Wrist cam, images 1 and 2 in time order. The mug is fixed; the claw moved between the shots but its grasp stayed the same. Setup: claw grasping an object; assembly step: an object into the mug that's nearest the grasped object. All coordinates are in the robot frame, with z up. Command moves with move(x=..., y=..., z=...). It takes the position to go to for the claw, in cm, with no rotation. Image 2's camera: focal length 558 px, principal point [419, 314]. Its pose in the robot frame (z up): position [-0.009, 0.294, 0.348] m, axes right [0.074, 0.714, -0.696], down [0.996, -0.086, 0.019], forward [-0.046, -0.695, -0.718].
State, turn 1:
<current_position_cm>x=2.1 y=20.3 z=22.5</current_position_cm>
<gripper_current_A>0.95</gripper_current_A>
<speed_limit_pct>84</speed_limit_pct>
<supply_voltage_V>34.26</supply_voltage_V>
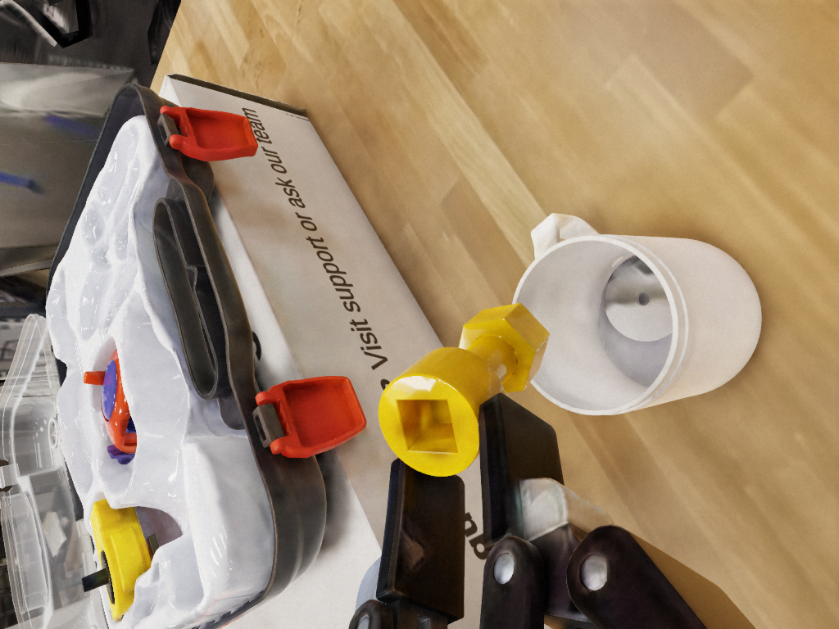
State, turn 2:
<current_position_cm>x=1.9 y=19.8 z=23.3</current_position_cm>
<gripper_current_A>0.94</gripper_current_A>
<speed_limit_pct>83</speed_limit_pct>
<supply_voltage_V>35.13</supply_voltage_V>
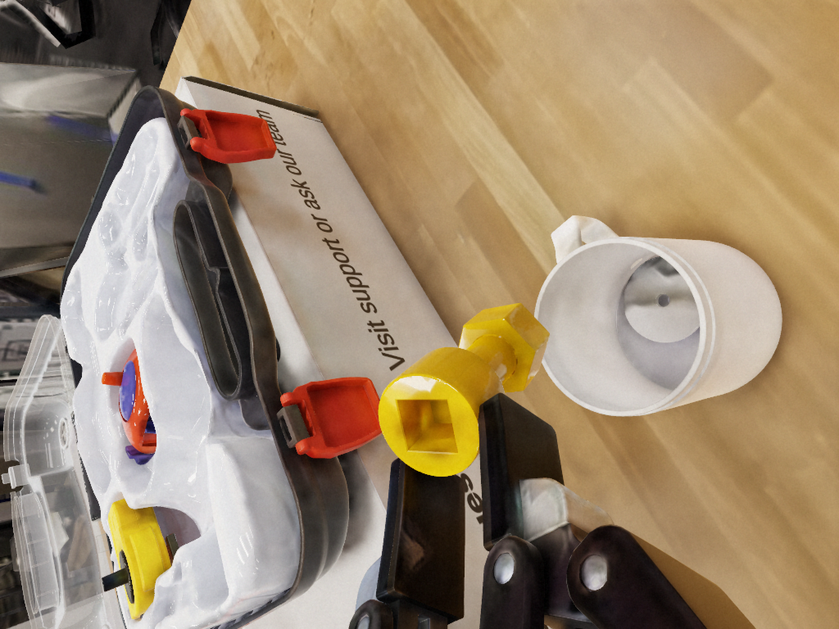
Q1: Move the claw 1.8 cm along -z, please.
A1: move(x=1.9, y=19.8, z=21.5)
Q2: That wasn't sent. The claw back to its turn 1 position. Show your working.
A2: Now at x=1.9 y=19.8 z=23.3
Move by x=0.2 y=0.5 z=-0.8
x: 1.9 + 0.2 = 2.1
y: 19.8 + 0.5 = 20.3
z: 23.3 - 0.8 = 22.5
Final answer: move(x=2.1, y=20.3, z=22.5)
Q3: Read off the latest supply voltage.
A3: 35.13 V
